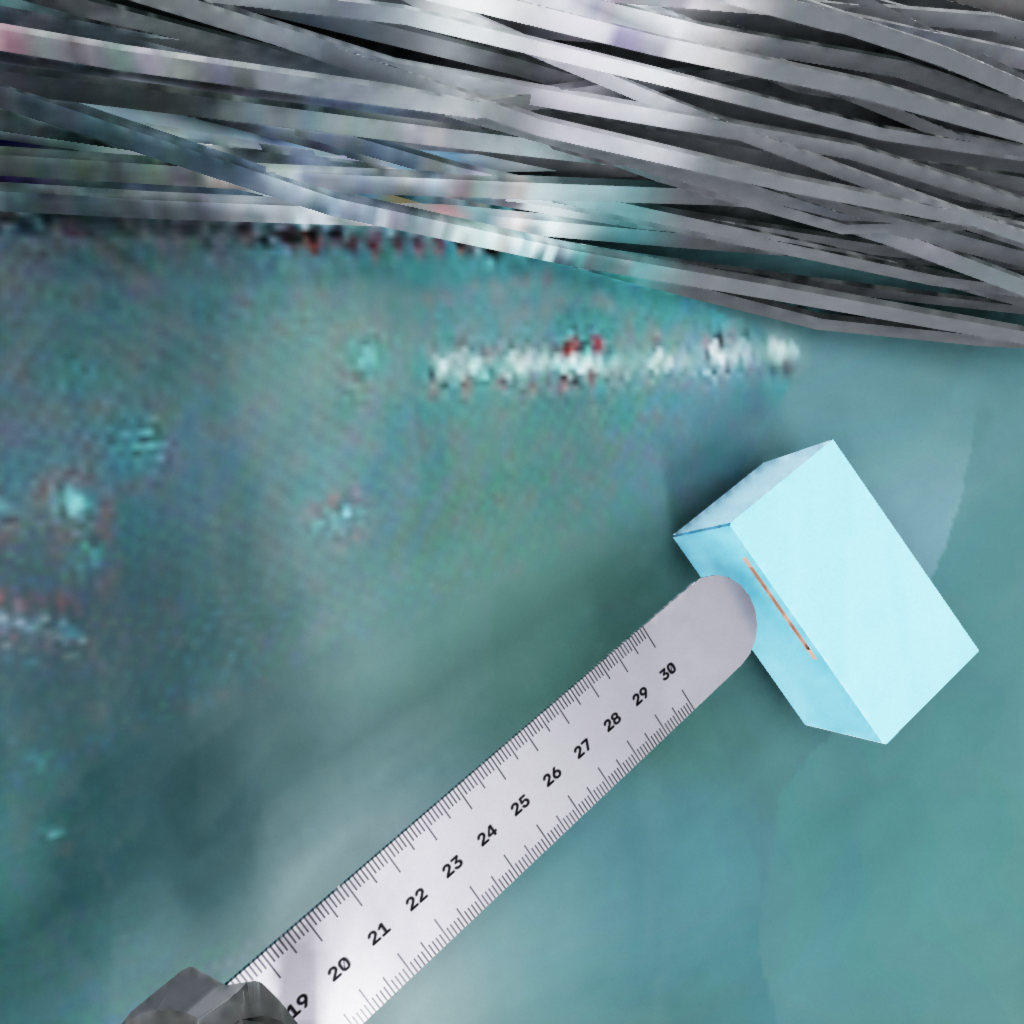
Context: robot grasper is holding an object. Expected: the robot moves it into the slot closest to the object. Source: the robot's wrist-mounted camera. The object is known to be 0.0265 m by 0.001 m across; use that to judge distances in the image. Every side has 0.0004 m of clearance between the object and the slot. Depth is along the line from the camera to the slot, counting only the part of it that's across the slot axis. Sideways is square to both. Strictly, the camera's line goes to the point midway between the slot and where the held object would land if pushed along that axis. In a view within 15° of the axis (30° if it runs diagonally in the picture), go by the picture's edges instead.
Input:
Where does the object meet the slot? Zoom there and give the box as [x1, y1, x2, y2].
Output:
[500, 420, 960, 880]
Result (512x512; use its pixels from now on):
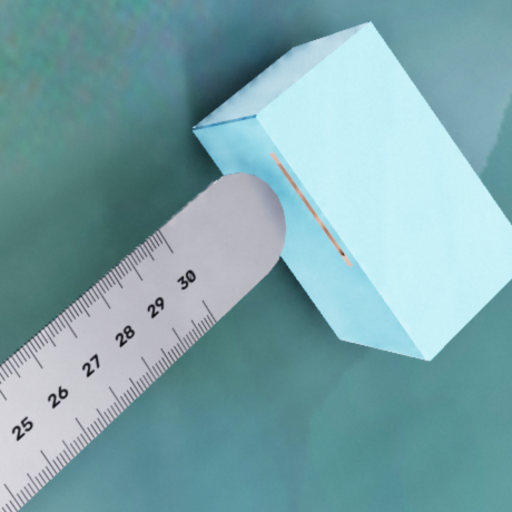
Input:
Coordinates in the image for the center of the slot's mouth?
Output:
(311, 209)
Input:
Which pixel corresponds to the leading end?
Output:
(276, 195)
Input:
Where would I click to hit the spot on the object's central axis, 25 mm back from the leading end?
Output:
(206, 258)
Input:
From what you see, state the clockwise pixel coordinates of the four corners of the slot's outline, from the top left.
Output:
(277, 163), (281, 163), (345, 255), (341, 255)
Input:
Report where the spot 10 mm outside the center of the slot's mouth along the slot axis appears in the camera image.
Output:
(282, 235)
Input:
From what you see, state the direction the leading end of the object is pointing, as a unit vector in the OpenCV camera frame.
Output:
[0.76, -0.55, 0.35]
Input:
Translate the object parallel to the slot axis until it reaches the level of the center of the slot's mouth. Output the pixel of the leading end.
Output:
(285, 188)
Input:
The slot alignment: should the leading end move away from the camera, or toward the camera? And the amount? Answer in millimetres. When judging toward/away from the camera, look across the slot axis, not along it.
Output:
2.0 mm toward
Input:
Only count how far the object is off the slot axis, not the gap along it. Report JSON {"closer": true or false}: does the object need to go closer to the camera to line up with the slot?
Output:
{"closer": true}
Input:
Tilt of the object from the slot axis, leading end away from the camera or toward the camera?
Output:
Away
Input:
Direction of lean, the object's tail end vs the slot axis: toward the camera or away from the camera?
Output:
Toward
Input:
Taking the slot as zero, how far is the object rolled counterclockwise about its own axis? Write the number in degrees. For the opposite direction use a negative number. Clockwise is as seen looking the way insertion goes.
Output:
-7
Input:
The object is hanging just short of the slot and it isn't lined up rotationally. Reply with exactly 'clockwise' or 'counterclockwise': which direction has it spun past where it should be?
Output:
clockwise
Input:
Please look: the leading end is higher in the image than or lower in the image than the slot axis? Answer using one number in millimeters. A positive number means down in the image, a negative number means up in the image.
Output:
-7.8
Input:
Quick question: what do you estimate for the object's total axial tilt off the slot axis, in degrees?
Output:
5
